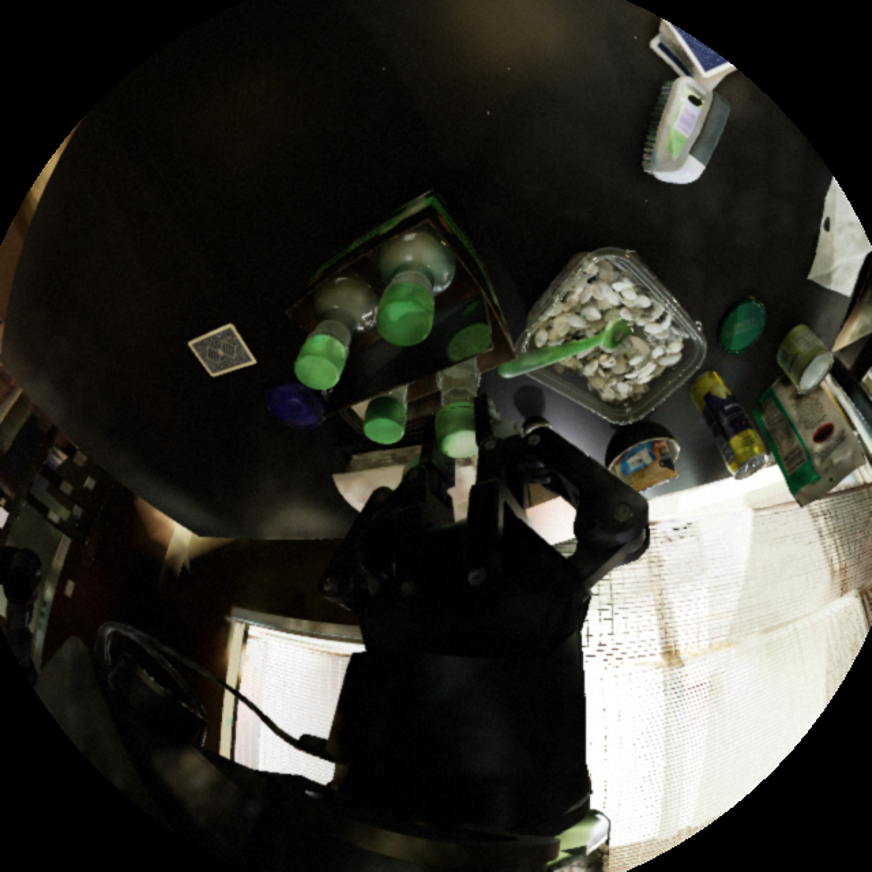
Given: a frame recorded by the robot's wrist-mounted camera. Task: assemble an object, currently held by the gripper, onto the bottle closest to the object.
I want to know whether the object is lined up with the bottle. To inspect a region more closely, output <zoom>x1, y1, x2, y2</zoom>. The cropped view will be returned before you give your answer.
<zoom>370, 330, 510, 470</zoom>
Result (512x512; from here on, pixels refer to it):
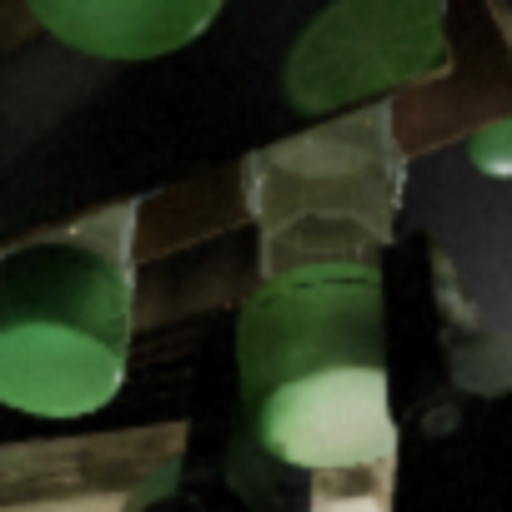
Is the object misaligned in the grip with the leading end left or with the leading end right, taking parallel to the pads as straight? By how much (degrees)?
0°
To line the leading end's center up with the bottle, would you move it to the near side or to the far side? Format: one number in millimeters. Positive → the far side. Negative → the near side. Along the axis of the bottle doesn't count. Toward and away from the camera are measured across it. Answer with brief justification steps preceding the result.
Leading end at (325, 320), bottle at (325, 257)
Gap along the axis ≈ 10.4 mm
Pushed straight on, it lands at (324, 268)
Its miss has a component of 11.9 px to the far side
Scale that way ≈ 4.71 px/mm
Offset = 11.9 / 4.71 = 2.5 mm
=> -2.5
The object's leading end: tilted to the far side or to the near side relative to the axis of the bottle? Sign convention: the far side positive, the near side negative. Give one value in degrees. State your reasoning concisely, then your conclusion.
If it were straight, the object would be seen about 48° from end-on
It's seen about 50° from end-on
Its back end leans 50 - 48 = 2° to the far side, so its leading end points to the near side
=> -2
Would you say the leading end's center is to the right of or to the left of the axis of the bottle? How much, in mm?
0.2 mm left
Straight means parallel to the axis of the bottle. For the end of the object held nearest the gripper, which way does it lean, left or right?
right
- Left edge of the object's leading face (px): (238, 328)
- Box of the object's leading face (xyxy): [238, 261, 411, 372]
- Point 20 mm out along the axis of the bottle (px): (327, 359)
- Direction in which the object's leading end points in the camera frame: [-0.07, -0.80, 0.60]
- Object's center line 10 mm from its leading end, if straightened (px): (326, 373)
